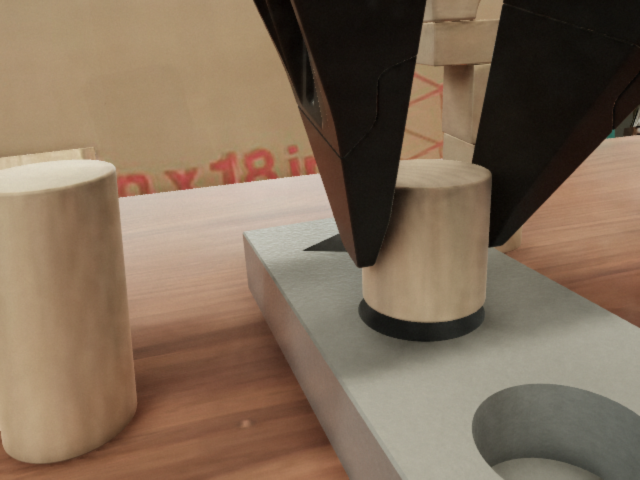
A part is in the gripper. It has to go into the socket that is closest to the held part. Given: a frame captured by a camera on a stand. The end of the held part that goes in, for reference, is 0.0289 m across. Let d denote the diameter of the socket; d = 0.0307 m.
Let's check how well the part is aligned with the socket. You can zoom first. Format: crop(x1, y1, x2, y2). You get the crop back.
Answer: crop(280, 120, 590, 430)
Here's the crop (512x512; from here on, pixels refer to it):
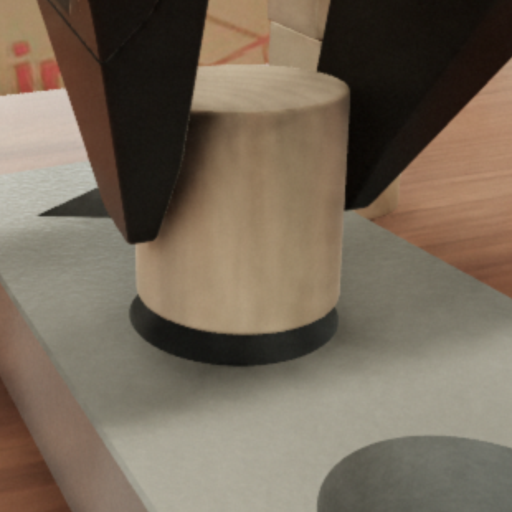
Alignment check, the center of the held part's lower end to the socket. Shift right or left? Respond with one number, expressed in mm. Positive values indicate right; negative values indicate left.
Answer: -0.6
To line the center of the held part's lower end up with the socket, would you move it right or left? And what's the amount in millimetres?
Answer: left, 0.6 mm
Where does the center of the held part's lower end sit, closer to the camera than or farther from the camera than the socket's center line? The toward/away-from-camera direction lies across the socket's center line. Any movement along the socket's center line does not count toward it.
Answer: closer
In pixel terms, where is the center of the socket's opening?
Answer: [231, 311]
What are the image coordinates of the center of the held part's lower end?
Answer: [235, 288]
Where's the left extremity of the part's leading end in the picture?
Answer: [136, 285]
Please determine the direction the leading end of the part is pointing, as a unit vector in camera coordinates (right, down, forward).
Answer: [0.04, 0.94, 0.34]
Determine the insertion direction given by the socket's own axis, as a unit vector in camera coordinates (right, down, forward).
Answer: [0.05, 0.93, 0.35]
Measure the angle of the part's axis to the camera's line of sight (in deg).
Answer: 64.5°
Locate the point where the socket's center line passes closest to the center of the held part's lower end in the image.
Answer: [232, 280]
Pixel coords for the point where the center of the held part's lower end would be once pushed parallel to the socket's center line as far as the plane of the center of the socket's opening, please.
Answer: [235, 320]
